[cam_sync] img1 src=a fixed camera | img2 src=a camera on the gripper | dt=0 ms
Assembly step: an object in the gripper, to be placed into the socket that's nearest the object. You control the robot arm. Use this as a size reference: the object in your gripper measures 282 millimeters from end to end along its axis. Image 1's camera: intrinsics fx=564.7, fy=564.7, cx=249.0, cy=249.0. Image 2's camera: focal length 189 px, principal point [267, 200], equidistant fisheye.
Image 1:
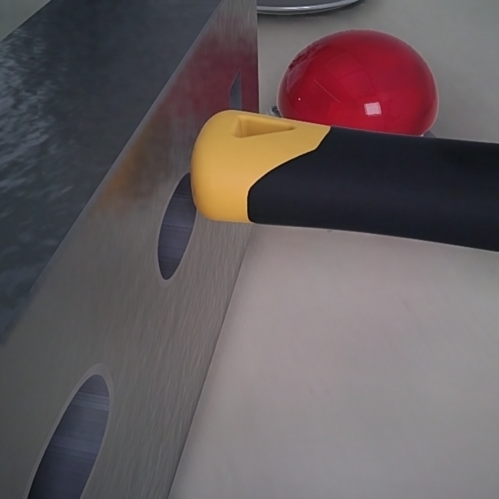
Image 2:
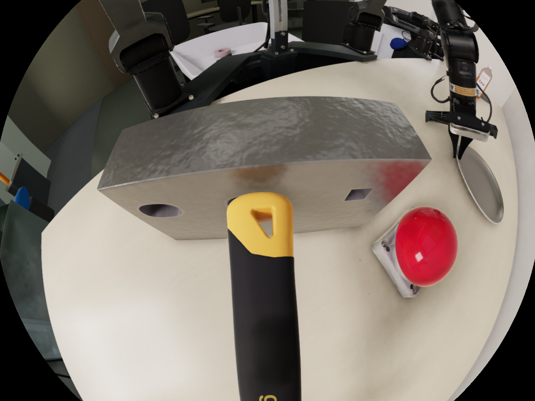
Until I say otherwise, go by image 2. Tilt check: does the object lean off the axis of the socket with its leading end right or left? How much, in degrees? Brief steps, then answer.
Leading end at [259, 198]
50 mm back along its center line: [265, 290]
If it were straight, that would be at [264, 290]
The difference has a component of 0.8 px right
At about 2.05 px/mm, that's 0.8 / 2.05 = 0.4 mm
Its tail end leans asin(0.4 / 50) = 0° that way
Final answer: 0 degrees
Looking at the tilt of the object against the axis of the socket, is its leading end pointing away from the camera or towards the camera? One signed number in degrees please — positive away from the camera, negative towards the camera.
-1
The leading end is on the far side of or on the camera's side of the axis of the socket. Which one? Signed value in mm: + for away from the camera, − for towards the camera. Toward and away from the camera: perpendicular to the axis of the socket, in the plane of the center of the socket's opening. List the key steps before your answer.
Image 2: leading end at [259, 198], socket at [254, 203]
Image 1: leading end at [198, 161], socket at [179, 224]
Let g be the gap along the axis, d the offset away from image 2's camera, and s the offset to the right in image 2
s ≈ 2.8 mm
In image 2 it looks -2.8 mm out along the axis: 0.9 g + 0.43 d - 0.01 s = -2.8
In image 1 it looks -18.1 mm across the axis (down is positive): 0.79 d - 0.61 s = -18.1
Solving: g = 6.8 mm, d = -20.7 mm
Final answer: -20.7
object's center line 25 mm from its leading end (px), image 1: [287, 170]
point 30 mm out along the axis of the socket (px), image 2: [256, 246]
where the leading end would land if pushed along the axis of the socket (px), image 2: [258, 187]
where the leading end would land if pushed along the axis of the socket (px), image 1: [175, 159]
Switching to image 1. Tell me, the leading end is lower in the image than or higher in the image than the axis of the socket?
higher
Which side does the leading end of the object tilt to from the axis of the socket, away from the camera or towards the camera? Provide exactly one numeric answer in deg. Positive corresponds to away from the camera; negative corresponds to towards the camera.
-1
